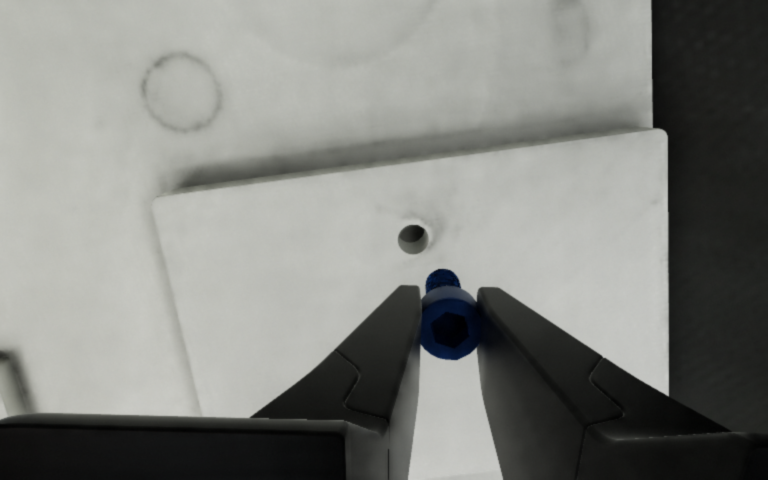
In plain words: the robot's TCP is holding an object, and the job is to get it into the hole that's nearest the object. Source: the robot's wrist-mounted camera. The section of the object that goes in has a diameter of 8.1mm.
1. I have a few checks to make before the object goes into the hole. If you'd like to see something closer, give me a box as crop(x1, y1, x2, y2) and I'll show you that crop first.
crop(360, 200, 540, 380)
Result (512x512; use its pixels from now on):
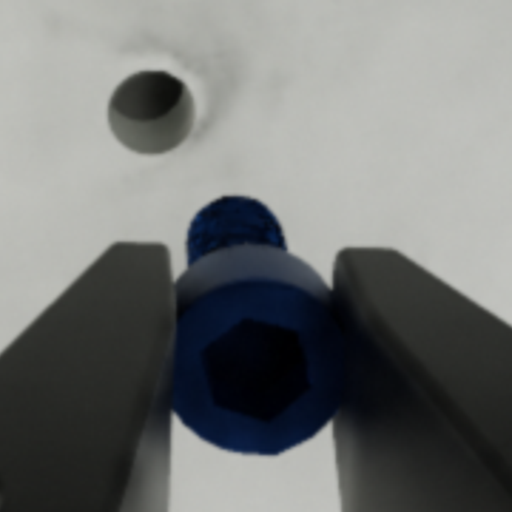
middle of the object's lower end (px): [234, 240]
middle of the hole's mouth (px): [151, 112]
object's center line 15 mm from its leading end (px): [244, 302]
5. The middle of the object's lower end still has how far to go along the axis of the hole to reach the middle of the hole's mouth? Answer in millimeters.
Hard to tell when looking along the axis: probably 20 to 37 mm. A side view would settle it.
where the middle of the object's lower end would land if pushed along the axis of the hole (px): [197, 137]
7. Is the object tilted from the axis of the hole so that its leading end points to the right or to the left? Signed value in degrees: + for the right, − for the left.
3
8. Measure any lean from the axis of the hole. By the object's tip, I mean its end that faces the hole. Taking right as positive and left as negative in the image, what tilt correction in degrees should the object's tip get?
-3°
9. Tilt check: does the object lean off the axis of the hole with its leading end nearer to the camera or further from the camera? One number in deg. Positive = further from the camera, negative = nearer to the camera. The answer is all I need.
2
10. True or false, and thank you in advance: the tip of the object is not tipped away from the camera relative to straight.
False
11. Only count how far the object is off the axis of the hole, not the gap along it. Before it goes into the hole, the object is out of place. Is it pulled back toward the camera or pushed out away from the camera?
Pushed out
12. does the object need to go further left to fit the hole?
yes
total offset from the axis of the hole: 5.6 mm
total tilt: 4 deg
